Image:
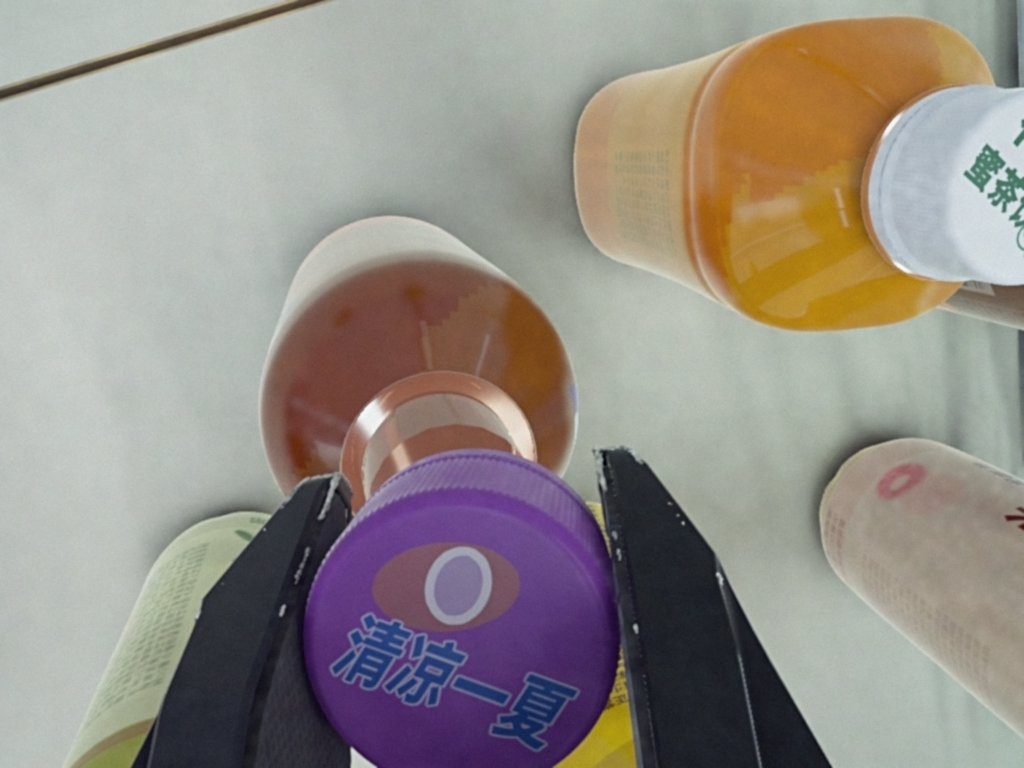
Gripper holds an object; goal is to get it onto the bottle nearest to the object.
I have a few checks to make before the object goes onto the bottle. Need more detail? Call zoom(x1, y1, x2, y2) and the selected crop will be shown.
zoom(160, 200, 720, 760)
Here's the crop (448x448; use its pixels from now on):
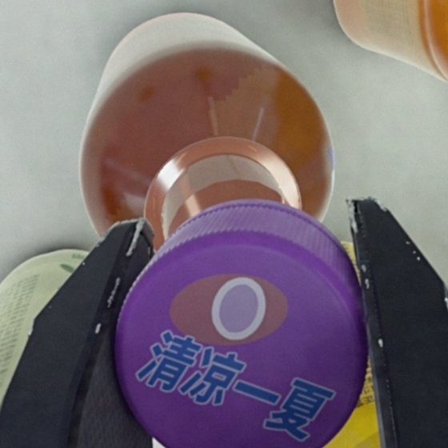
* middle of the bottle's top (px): (234, 244)
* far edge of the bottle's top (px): (253, 303)
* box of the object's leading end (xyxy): [147, 198, 361, 405]
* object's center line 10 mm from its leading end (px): (246, 331)
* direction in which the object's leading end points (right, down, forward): [0.05, -0.12, 0.99]
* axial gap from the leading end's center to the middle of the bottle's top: 30 mm
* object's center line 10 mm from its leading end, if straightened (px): (265, 341)
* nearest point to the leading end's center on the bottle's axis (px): (260, 325)
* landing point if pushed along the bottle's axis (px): (229, 227)
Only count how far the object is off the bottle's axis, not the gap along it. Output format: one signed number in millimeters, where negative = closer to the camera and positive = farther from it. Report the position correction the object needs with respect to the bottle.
3
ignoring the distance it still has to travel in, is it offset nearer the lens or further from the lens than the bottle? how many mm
nearer the lens, 3 mm
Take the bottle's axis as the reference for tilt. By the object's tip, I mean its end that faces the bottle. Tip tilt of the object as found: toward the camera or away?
As found, the tip is tilted 11° away from the camera.
